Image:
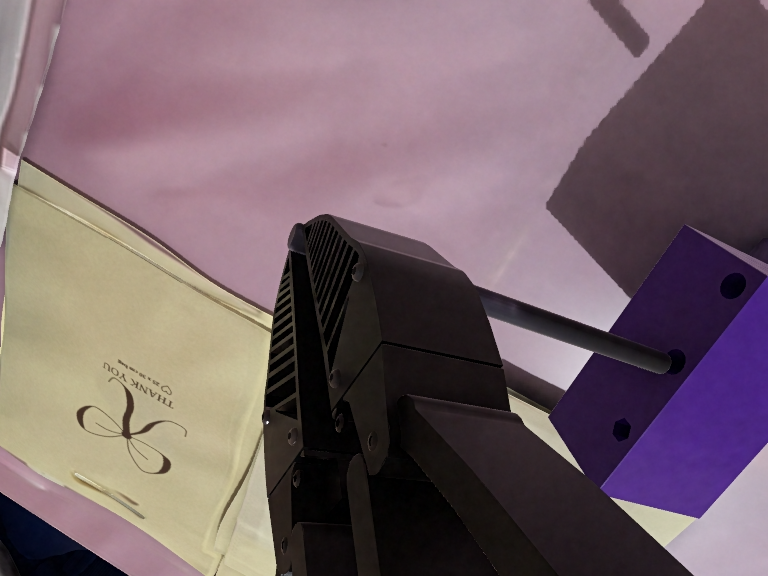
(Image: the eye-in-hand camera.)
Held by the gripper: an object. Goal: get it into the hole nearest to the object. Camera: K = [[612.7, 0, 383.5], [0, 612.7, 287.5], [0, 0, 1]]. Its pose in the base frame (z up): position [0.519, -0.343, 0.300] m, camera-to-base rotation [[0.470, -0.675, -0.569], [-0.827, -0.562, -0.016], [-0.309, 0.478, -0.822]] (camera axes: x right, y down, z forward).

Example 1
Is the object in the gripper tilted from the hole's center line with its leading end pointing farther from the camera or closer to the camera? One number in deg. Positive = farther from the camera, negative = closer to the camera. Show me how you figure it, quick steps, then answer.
Leading end at [663, 363]
50 mm back along its center line: [553, 325]
If it were straight, that would be at [553, 323]
The difference has a component of 0.6 px closer to the camera
At about 1.93 px/mm, that's 0.6 / 1.93 = 0.3 mm
Its tail end leans asin(0.3 / 50) = 0° that way
So: 0

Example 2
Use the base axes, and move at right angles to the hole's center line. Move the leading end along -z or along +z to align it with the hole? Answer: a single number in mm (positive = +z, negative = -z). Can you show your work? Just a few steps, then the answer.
Move down in the image ≈ -2.0 mm, along [-0.82, -0.24, 0.52]
Move farther from the camera ≈ 1.3 mm, along [-0.57, 0.35, -0.74]
z: -2.0 × 0.52 + 1.3 × -0.74 = -2.0 mm
So: -2.0

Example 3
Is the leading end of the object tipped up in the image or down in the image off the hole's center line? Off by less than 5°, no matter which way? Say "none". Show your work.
Leading end at [663, 363]
50 mm back along its center line: [553, 325]
If it were straight, that would be at [553, 323]
The difference has a component of 1.9 px down in the image
At about 3.08 px/mm, that's 1.9 / 3.08 = 0.6 mm
Its tail end leans asin(0.6 / 50) = 1° that way, so its leading end points up in the image
So: none

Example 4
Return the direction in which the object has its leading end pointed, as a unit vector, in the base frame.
[0.01, -0.90, -0.44]

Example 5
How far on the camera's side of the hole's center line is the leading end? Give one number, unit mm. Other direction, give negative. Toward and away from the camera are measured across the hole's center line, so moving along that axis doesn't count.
1.3

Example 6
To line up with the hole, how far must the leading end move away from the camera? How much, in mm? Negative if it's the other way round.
1.3

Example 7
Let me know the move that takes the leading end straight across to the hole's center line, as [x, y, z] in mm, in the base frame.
[0.9, 0.9, -2.0]

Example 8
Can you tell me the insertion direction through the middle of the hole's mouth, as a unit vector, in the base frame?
[0.00, -0.90, -0.43]
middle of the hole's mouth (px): [674, 361]
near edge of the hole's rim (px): [684, 365]
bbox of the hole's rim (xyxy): [663, 349, 685, 374]
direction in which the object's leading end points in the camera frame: [0.88, 0.29, 0.37]
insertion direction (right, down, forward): [0.88, 0.30, 0.36]
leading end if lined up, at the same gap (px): [662, 357]
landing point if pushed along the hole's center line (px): [674, 367]
